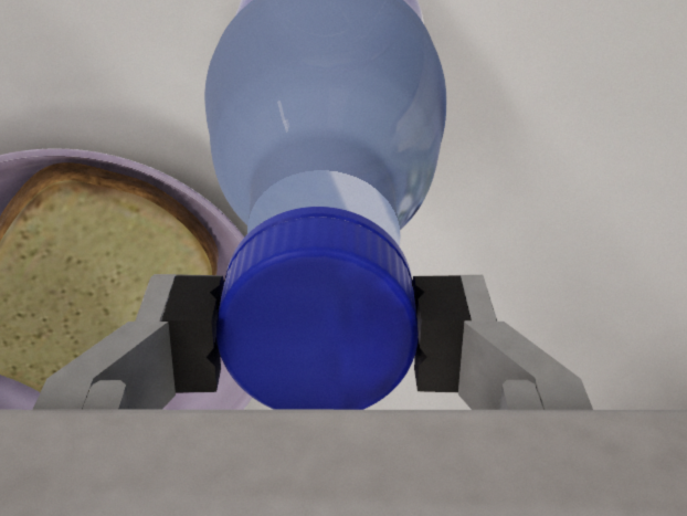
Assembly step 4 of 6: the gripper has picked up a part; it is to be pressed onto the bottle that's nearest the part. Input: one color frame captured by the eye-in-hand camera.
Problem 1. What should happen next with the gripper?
Tilt the part's back end 6 degrees away from the camera, pivoting on its leading end. Shift the part 1 mm right and 7 mm towards the camera. Then slide it straight on.
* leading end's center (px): [318, 290]
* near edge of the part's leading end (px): [320, 204]
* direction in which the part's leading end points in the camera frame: [0.00, -0.32, 0.95]
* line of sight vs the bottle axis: 34 degrees
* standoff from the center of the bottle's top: 11 mm
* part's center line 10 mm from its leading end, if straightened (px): [318, 320]
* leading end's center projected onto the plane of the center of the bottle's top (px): [319, 260]
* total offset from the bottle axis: 7 mm
